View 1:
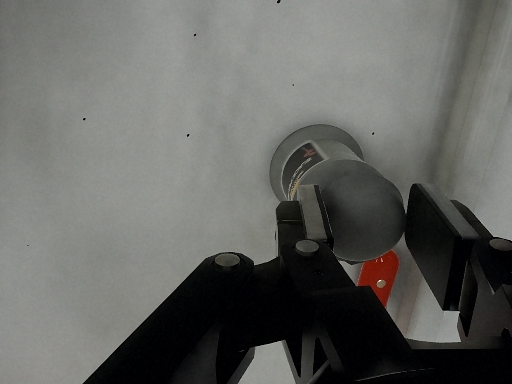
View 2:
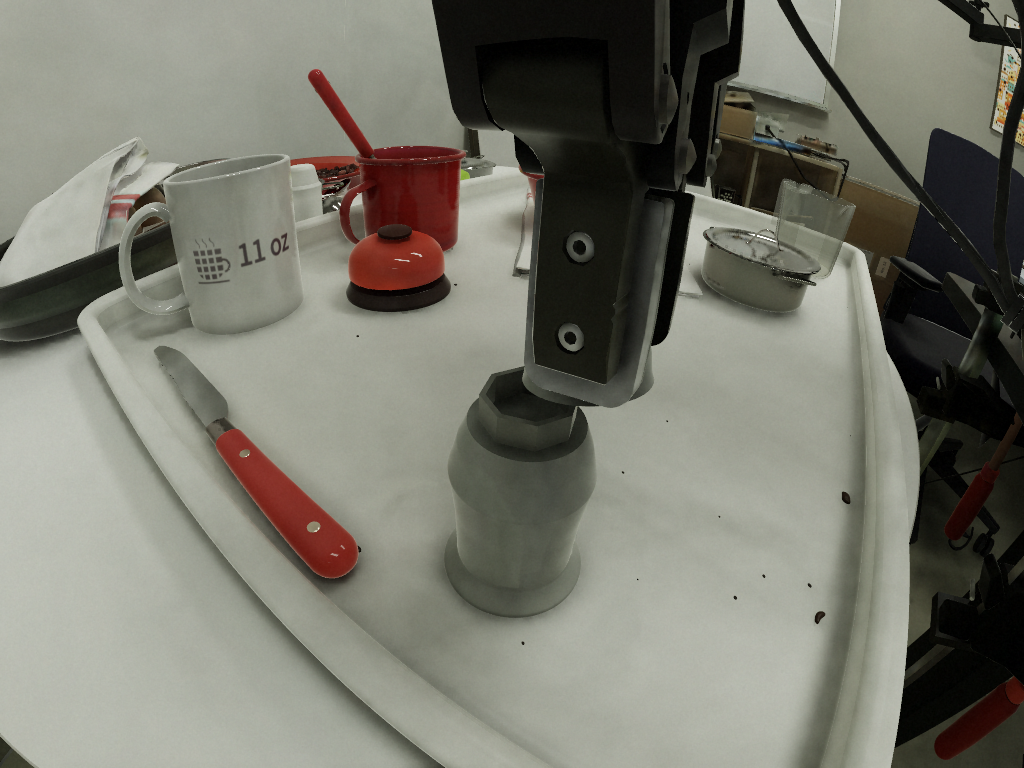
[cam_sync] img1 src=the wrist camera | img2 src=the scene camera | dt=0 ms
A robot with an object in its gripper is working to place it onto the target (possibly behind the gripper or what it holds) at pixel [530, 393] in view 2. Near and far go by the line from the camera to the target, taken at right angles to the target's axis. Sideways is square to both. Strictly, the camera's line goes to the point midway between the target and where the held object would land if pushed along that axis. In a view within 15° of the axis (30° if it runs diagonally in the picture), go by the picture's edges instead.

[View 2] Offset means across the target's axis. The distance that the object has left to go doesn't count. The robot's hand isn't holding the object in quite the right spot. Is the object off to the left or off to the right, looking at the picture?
It's off to the right.
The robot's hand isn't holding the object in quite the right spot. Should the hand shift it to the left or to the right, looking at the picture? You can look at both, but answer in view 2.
It should shift it to the left.
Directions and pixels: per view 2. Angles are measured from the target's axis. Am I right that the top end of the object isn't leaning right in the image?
Yes
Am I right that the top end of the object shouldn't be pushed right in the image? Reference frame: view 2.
No
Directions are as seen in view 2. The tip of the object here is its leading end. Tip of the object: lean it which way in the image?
Left
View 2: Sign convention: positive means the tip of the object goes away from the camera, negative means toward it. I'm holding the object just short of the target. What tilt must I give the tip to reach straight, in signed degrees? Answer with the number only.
8.9
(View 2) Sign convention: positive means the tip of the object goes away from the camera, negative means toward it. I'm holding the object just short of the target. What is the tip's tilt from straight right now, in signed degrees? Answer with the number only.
-8.9
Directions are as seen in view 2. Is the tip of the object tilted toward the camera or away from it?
toward
